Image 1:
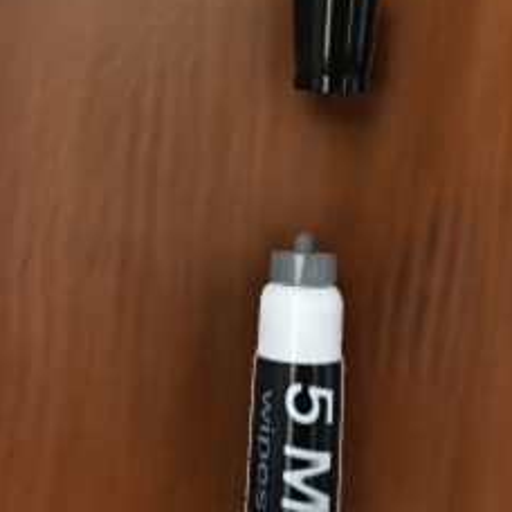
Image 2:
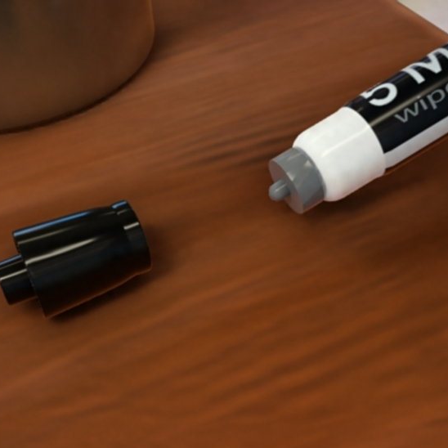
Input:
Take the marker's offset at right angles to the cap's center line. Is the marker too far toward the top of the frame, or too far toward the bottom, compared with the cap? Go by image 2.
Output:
Too far toward the bottom
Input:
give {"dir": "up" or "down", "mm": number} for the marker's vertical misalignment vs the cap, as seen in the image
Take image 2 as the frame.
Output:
{"dir": "down", "mm": 2}
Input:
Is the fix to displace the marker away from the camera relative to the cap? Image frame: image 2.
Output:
Yes
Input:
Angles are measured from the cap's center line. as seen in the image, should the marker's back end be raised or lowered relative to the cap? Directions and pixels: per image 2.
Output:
it should be lowered.
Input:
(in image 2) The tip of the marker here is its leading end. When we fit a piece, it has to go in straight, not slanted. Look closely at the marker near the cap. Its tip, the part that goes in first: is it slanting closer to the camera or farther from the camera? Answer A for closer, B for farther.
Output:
B
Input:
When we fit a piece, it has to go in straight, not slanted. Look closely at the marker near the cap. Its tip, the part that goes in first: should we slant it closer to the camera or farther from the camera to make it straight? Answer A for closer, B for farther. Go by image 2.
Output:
A
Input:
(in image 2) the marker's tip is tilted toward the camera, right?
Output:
no
